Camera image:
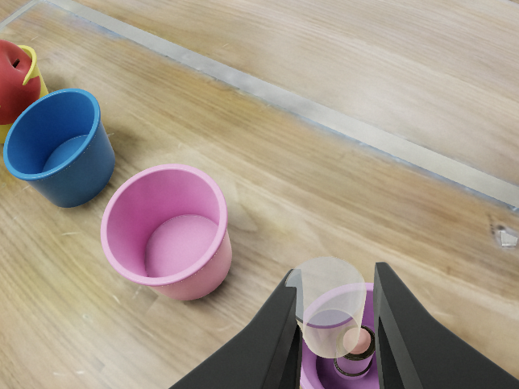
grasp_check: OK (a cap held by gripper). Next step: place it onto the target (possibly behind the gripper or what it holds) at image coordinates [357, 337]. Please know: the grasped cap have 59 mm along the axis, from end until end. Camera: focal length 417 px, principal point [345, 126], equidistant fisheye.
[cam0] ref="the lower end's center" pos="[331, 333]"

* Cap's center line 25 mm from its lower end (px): [330, 319]
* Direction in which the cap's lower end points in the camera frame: [-0.02, 0.63, 0.78]

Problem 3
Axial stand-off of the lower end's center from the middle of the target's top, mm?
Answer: Hard to tell when looking along the axis: probably 0 to 9 mm. A look from the side would help.
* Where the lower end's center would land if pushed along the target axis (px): [331, 334]
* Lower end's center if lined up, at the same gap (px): [357, 336]

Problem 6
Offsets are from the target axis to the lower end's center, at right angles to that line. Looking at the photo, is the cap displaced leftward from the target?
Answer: Yes

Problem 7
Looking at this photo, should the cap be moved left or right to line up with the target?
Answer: It should be moved right.

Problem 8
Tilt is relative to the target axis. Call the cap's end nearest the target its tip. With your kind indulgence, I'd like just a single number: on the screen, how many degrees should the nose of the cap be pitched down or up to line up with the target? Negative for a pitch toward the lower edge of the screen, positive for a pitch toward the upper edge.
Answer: -2°

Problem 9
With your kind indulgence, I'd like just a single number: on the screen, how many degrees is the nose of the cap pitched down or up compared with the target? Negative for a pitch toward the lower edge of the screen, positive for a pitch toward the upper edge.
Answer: +2°

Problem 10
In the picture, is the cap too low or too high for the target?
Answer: It's too high in the picture.

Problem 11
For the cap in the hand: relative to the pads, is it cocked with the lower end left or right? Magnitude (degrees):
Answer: 0 degrees
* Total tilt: 2 degrees
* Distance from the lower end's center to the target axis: 9.6 mm
